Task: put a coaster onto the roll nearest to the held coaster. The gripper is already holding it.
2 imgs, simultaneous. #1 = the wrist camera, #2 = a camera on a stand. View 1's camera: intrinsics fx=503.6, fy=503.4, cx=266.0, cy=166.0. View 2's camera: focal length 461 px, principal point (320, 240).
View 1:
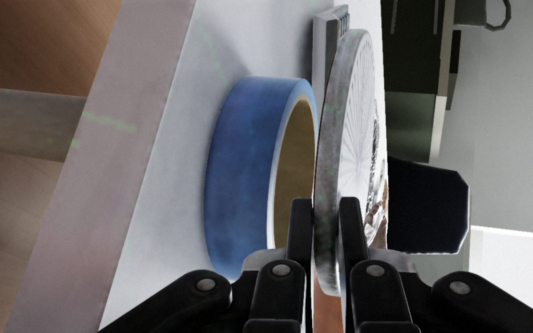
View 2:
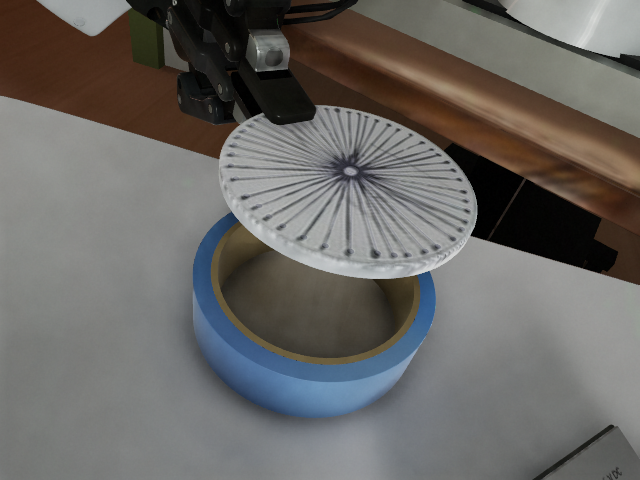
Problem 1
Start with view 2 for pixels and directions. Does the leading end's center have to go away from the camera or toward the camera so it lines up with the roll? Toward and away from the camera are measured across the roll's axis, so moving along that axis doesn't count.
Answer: toward
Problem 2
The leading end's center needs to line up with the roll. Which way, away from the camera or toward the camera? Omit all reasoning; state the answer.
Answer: toward
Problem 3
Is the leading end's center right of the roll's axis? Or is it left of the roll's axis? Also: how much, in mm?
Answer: right, 2.0 mm
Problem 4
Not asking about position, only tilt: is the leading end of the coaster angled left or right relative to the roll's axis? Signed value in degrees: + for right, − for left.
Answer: 0
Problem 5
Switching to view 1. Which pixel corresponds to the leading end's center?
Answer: (339, 162)
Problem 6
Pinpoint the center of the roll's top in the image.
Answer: (297, 183)
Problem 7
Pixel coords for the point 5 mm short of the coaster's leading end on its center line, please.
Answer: (352, 163)
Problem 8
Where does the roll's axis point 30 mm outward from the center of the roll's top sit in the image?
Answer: (362, 190)
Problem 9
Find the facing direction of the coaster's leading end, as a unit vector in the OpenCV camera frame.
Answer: [-0.95, -0.09, 0.29]
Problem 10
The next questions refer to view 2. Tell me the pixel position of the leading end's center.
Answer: (347, 185)
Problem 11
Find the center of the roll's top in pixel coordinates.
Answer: (318, 271)
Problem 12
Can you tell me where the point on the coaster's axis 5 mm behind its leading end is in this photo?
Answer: (350, 175)
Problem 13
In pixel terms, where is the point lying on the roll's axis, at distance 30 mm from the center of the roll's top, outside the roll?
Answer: (334, 215)
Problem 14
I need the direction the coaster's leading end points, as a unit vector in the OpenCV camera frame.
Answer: [-0.19, 0.71, 0.68]
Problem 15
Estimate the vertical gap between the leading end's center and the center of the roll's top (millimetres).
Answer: 22.6 mm
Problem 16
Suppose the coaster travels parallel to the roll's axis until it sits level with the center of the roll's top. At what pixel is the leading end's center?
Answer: (336, 225)
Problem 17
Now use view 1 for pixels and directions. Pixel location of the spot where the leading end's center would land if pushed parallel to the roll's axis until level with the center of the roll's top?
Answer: (284, 157)
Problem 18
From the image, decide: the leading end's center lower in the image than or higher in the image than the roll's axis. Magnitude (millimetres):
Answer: higher, 10.8 mm
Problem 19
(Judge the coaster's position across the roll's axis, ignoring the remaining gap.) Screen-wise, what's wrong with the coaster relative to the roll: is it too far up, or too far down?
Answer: It's too far up on the screen.
